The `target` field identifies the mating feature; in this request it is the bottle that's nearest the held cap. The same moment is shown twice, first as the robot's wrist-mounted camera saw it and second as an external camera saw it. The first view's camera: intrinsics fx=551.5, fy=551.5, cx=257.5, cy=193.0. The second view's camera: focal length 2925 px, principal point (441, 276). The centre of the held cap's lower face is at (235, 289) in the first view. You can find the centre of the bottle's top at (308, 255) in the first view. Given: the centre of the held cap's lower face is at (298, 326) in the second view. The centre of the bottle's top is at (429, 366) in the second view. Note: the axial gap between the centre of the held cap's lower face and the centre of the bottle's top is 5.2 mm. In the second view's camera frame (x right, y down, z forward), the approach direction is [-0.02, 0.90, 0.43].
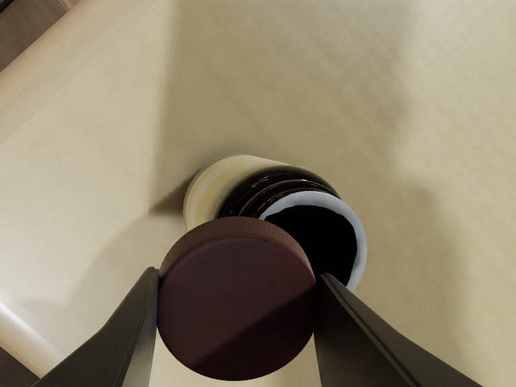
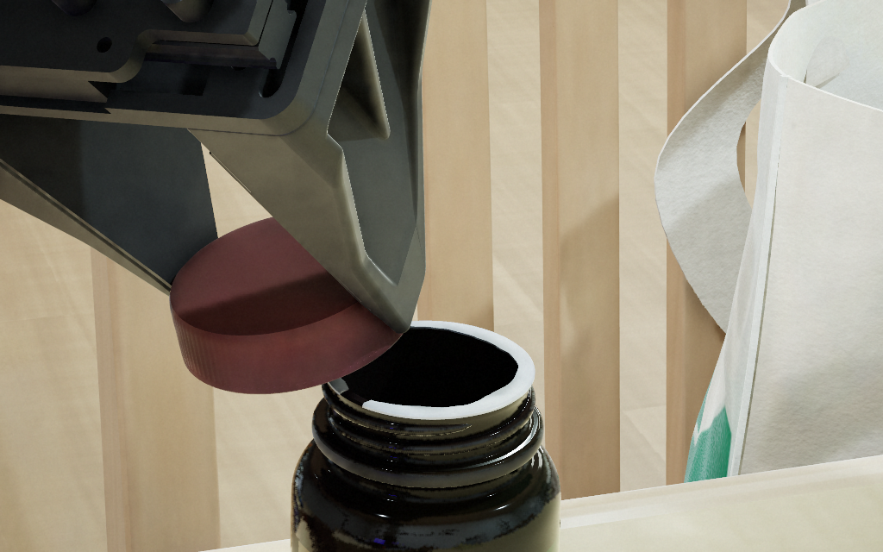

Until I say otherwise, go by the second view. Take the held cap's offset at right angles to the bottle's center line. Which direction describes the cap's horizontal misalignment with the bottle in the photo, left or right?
Left
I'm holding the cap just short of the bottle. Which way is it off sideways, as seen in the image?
Left.
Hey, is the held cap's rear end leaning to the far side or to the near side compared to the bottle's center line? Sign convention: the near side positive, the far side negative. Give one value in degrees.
+5.4
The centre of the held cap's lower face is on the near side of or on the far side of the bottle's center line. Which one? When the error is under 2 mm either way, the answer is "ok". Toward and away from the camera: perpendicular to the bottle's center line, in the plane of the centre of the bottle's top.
far side
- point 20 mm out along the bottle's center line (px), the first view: (337, 274)
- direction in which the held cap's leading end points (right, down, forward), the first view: [-0.10, -0.30, 0.95]
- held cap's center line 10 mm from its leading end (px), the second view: (284, 277)
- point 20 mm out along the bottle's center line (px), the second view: (431, 259)
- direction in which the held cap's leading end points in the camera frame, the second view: [0.20, 0.84, 0.50]
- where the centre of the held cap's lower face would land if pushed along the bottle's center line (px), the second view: (298, 354)
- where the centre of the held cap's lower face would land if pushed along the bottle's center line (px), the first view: (231, 284)
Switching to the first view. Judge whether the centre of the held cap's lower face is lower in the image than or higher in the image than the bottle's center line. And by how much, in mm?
lower, 6.4 mm
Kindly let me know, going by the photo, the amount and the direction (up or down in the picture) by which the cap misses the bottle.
Down, 6.4 mm
